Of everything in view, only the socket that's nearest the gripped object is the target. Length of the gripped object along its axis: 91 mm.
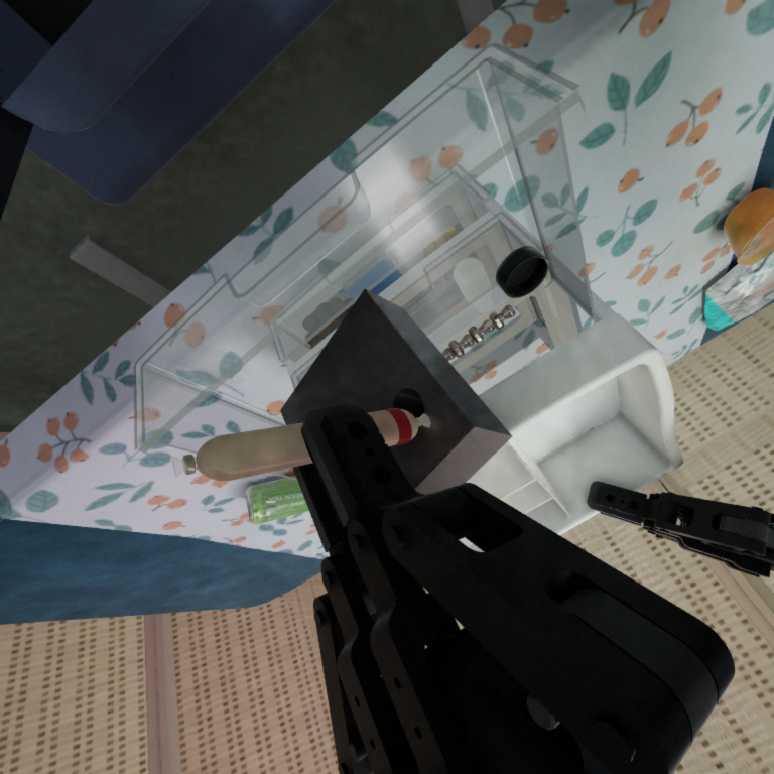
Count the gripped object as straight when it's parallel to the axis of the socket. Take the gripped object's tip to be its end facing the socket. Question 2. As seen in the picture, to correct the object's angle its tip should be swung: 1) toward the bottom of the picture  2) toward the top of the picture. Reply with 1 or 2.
1
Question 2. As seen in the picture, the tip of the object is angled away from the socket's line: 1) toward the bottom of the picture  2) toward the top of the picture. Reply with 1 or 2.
2
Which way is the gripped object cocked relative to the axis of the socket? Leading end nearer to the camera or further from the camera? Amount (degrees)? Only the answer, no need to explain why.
Nearer, 9.3 degrees
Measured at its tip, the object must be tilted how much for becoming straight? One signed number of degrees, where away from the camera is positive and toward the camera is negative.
+9.3°
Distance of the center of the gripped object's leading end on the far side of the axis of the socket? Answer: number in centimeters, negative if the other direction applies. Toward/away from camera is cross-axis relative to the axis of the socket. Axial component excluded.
-1.19
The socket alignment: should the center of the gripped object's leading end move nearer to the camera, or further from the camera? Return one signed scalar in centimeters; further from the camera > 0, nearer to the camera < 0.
1.19
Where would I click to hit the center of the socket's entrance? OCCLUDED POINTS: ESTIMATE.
(408, 408)
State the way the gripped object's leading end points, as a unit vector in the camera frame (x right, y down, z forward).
[0.82, -0.09, 0.56]
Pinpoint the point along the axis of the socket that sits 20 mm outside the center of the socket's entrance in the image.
(375, 400)
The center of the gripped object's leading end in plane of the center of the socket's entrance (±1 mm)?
Yes
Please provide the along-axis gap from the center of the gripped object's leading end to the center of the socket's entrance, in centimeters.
0.10 cm
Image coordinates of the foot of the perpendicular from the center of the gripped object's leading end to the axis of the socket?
(406, 408)
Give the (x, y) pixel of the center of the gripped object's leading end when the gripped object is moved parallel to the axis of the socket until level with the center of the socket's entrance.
(427, 420)
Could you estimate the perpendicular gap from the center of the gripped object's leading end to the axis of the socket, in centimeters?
1.22 cm
